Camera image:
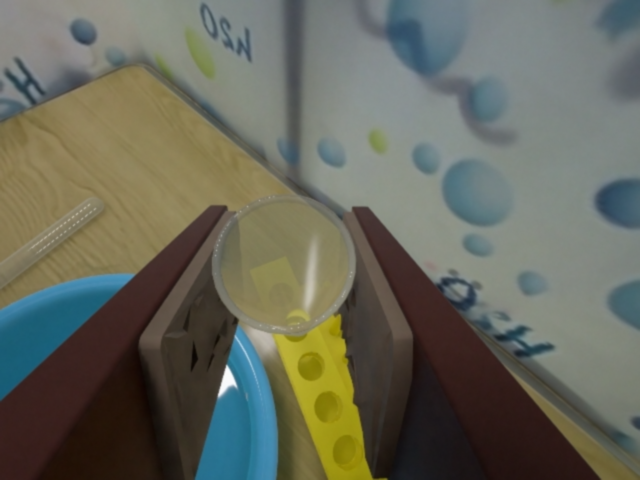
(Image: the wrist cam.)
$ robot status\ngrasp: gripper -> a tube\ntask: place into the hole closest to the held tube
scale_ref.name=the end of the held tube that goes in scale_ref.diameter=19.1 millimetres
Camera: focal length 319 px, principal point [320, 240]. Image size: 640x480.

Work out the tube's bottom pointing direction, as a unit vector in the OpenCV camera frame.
[-0.05, 0.29, 0.96]
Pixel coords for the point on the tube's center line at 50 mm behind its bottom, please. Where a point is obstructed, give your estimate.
[297, 318]
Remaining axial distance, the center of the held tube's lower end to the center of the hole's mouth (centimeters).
Unclear when looking along the axis: roughly 1.50 to 4.30 cm. A look from the side would help.
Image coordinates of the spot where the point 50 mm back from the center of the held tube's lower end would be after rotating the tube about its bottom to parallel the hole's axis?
[300, 302]
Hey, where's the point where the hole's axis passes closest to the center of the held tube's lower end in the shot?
[296, 318]
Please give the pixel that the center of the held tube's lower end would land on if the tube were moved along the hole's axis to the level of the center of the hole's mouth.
[297, 331]
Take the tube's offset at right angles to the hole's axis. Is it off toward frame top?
No
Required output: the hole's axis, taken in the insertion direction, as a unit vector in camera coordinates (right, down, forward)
[-0.08, 0.46, 0.88]
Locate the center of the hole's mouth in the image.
[295, 328]
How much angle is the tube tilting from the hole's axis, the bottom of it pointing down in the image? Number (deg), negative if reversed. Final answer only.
-11
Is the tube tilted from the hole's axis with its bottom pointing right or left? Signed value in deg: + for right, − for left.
1
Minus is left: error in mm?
1.7 mm
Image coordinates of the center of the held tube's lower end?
[298, 322]
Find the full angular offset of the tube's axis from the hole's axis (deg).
11 degrees
